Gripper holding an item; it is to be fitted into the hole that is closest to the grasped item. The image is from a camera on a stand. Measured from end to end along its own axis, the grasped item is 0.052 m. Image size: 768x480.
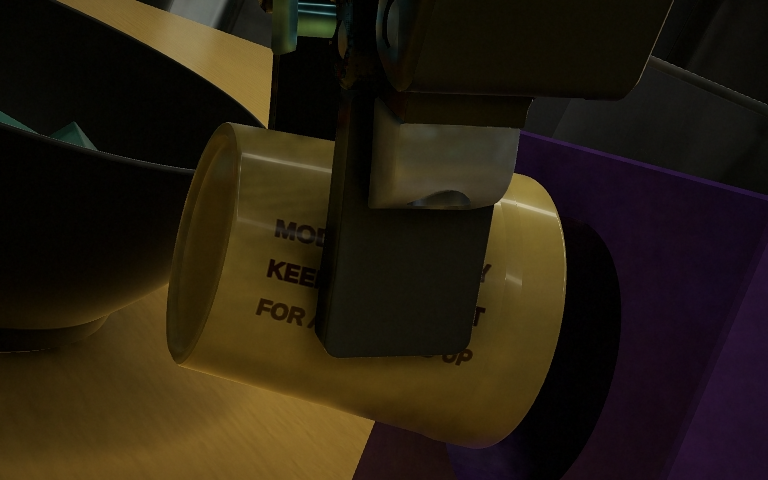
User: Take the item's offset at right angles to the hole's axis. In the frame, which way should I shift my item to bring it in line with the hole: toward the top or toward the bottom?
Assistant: bottom

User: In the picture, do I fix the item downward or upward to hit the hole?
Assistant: Fix it downward in the picture.

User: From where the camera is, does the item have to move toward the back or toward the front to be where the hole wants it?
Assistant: front

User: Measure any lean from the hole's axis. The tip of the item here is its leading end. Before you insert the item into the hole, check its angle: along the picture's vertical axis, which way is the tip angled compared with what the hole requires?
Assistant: Up

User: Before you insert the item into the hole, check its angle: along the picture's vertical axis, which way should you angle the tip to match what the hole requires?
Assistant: Down

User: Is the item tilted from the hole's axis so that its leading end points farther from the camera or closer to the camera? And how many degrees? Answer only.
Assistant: 2.8° closer

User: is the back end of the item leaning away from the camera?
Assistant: yes

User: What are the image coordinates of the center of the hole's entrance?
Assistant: [523, 358]

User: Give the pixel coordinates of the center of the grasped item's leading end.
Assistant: [492, 309]

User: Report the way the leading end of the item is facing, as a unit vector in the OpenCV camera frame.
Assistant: [0.91, 0.20, 0.37]

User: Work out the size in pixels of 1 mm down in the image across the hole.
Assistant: 6.0

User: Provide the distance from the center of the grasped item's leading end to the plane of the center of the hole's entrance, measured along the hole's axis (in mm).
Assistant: 5.3

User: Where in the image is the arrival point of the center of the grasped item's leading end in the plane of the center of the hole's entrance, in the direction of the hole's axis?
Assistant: [517, 318]
